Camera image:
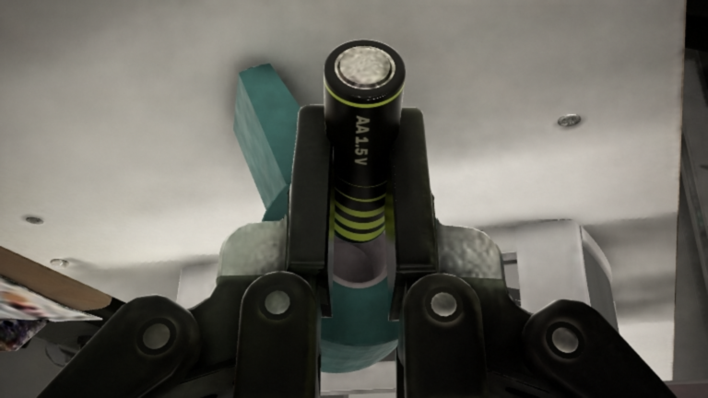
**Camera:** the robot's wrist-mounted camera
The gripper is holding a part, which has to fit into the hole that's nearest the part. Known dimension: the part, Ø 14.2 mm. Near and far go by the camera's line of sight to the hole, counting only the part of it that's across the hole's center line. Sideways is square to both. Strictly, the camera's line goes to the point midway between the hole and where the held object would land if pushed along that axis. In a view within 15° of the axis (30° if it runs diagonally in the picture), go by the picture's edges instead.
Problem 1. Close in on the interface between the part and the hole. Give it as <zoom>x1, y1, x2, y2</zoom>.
<zoom>240, 0, 580, 340</zoom>
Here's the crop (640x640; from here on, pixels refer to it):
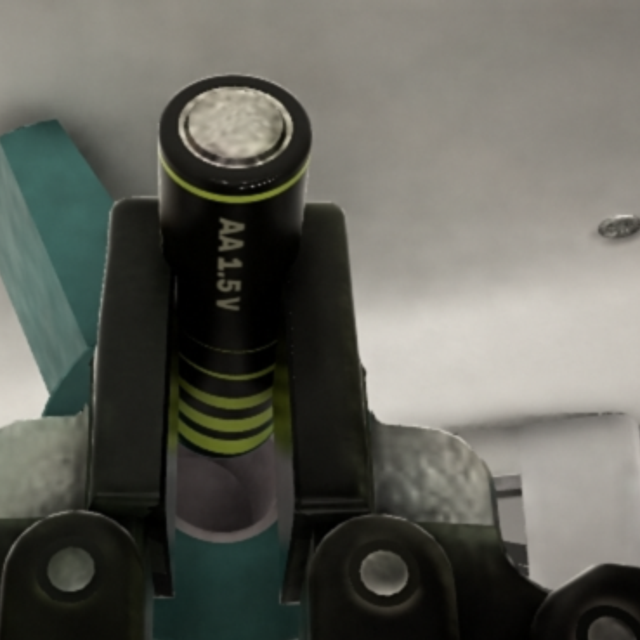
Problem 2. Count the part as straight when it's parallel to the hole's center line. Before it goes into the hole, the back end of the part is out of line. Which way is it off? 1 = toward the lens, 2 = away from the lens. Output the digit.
2
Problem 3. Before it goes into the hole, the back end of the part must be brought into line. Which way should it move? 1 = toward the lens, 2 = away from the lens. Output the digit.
1
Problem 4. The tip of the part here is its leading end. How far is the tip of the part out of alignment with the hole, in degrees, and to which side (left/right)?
13 degrees, right
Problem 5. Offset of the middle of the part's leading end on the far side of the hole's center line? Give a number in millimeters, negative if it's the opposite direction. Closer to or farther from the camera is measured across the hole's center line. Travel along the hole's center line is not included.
-1.4
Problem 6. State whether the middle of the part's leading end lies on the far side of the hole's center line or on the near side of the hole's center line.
Near side
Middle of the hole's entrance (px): (218, 468)
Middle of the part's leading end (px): (221, 417)
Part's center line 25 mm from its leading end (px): (227, 294)
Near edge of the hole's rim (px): (188, 523)
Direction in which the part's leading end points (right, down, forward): [-0.02, 0.55, 0.83]
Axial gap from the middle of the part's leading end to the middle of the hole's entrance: 16.8 mm
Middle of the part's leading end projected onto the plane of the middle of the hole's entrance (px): (195, 467)
